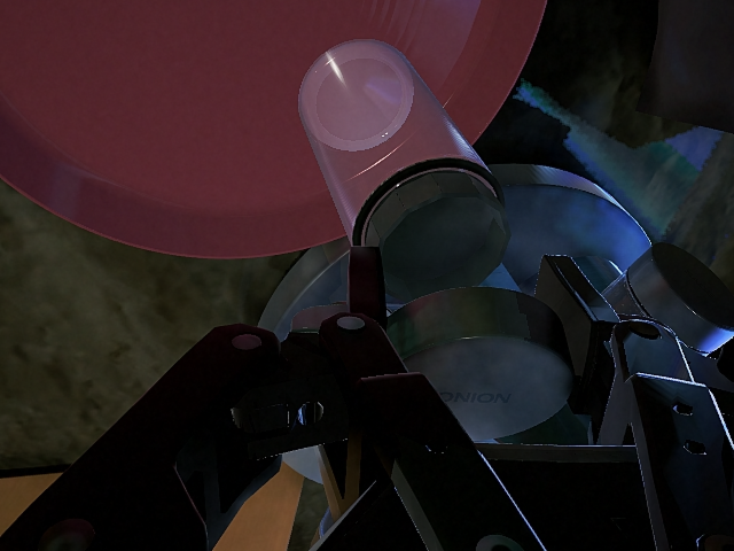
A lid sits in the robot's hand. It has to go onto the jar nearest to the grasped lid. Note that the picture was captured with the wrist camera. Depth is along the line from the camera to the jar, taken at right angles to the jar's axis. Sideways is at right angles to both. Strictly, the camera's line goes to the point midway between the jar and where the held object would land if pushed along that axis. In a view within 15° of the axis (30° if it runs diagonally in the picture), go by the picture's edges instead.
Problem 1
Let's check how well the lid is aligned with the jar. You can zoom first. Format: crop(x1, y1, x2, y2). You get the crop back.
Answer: crop(280, 140, 640, 500)
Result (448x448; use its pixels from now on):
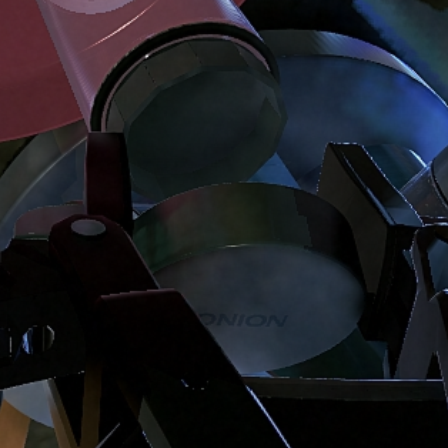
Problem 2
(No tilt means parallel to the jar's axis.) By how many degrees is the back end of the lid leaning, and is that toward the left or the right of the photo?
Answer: 16°, toward the left.
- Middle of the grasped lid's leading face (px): (231, 257)
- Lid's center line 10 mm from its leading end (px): (238, 304)
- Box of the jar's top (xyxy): [117, 64, 286, 205]
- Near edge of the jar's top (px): (171, 77)
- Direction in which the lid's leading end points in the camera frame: [-0.02, -0.76, 0.65]
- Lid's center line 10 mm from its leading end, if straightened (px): (253, 298)
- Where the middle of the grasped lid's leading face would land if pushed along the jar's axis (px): (176, 150)
